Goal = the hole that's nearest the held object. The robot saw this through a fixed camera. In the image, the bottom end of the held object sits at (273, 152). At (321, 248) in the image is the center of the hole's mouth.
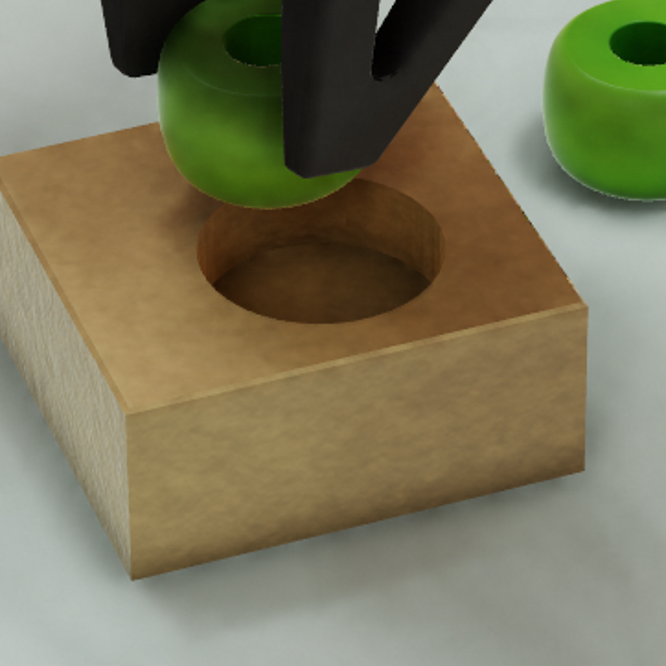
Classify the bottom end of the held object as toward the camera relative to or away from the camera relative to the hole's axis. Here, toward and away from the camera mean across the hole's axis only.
away

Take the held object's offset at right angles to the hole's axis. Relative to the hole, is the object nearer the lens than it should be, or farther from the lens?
Farther

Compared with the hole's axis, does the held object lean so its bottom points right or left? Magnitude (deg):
right, 2.4 deg

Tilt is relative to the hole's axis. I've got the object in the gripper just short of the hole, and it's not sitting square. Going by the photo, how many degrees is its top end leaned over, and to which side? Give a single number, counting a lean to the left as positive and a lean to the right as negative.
2.4°

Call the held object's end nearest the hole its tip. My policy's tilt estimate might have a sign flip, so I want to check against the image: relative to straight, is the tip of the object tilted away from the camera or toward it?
The tip is tilted away from the camera.

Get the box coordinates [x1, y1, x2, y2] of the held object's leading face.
[173, 89, 373, 215]

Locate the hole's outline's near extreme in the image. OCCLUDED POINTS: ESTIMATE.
(322, 324)

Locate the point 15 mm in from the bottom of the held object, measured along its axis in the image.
(266, 60)

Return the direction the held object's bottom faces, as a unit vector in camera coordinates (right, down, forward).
[0.06, 0.76, 0.65]

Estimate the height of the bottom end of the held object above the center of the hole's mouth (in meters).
0.007 m

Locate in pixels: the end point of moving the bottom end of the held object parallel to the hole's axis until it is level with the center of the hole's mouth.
(274, 193)

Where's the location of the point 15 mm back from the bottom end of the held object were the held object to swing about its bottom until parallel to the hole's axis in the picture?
(271, 56)
